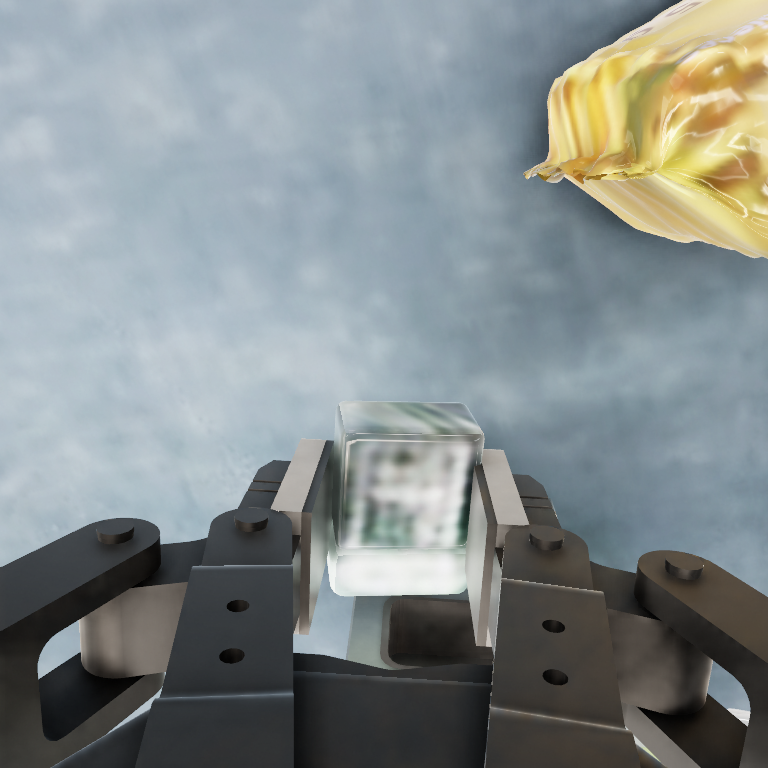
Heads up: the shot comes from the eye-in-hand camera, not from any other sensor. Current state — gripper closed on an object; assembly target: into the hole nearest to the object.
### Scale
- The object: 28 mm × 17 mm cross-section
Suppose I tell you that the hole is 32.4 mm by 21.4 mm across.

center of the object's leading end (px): (395, 576)
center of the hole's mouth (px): (467, 634)
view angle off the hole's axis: 52°
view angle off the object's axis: 56°
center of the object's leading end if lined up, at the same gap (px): (471, 588)
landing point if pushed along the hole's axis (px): (392, 622)
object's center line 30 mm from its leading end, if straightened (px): (403, 443)
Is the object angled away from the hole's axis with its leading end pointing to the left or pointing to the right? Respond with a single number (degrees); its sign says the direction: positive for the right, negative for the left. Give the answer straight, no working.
-1
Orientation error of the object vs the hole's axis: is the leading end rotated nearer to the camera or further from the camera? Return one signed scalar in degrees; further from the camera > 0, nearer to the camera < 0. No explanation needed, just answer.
0
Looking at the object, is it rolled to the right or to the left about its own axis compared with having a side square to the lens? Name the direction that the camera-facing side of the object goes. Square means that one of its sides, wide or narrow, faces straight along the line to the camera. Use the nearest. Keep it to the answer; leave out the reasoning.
right
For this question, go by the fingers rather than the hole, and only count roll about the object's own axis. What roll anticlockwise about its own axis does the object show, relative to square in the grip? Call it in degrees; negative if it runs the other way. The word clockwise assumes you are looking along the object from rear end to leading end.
10
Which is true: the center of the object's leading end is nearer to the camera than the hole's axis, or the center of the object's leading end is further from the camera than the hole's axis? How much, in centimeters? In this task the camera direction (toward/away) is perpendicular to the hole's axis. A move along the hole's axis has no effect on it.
further, 0.14 cm
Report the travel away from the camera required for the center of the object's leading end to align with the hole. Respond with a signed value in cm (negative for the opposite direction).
-0.14
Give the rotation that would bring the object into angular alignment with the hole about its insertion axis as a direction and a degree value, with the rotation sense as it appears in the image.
clockwise 10 deg
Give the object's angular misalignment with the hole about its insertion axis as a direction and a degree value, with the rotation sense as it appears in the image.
anticlockwise 10 deg
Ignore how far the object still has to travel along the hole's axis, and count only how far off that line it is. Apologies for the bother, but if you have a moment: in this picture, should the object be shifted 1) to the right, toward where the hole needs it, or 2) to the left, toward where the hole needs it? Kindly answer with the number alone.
1
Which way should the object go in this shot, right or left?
It should go right.
